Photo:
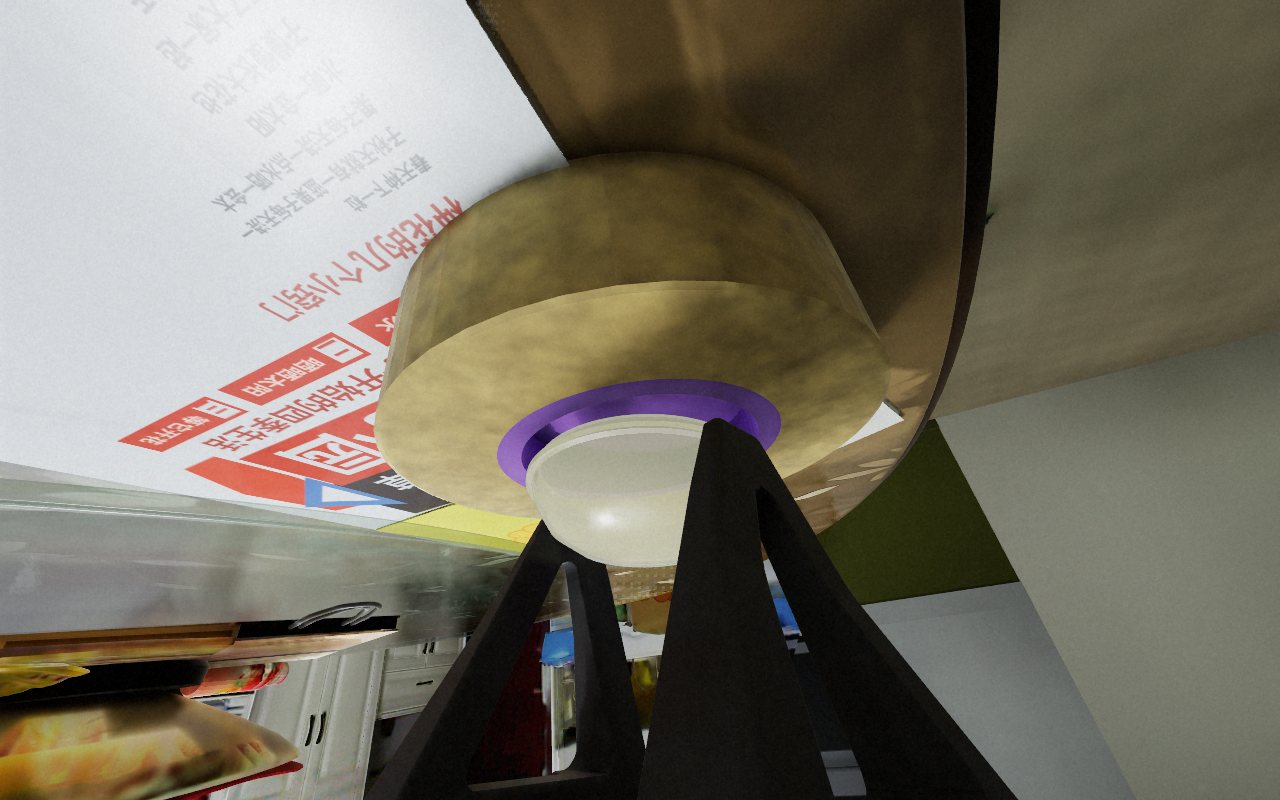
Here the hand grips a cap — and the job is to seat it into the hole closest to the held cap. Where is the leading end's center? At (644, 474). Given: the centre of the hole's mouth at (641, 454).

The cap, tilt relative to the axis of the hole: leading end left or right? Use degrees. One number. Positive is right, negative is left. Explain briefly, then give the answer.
Leading end at (644, 474)
20 mm back along its center line: (646, 554)
If it were straight, that would be at (656, 556)
The difference has a component of 8.8 px left
At about 4.37 px/mm, that's 8.8 / 4.37 = 2.0 mm
Its back end leans asin(2.0 / 20) = 6° that way, so its leading end points right
Answer: 6
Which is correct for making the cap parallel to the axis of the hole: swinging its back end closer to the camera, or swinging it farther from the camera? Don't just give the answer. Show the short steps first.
Leading end at (644, 474)
20 mm back along its center line: (646, 554)
If it were straight, that would be at (656, 556)
The difference has a component of 1.9 px closer to the camera
At about 0.8 px/mm, that's 1.9 / 0.8 = 2.4 mm
Its back end leans asin(2.4 / 20) = 7° that way, so its leading end points farther from the camera
Answer: farther
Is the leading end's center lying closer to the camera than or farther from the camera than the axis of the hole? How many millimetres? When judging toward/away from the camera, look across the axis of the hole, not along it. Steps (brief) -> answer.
Leading end at (644, 474), hole at (641, 454)
Gap along the axis ≈ 7.4 mm
Pushed straight in, it lands at (641, 447)
Its miss has a component of 7.1 px closer to the camera
Scale that way ≈ 1.47 px/mm
Offset = 7.1 / 1.47 = 4.8 mm
Answer: closer, 4.8 mm
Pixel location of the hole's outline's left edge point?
(526, 470)
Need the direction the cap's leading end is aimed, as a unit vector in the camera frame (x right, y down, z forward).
[-0.01, -0.80, 0.60]
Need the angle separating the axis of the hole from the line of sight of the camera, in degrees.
67°
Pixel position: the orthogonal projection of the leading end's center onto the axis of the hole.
(645, 480)
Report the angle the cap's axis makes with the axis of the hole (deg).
9°
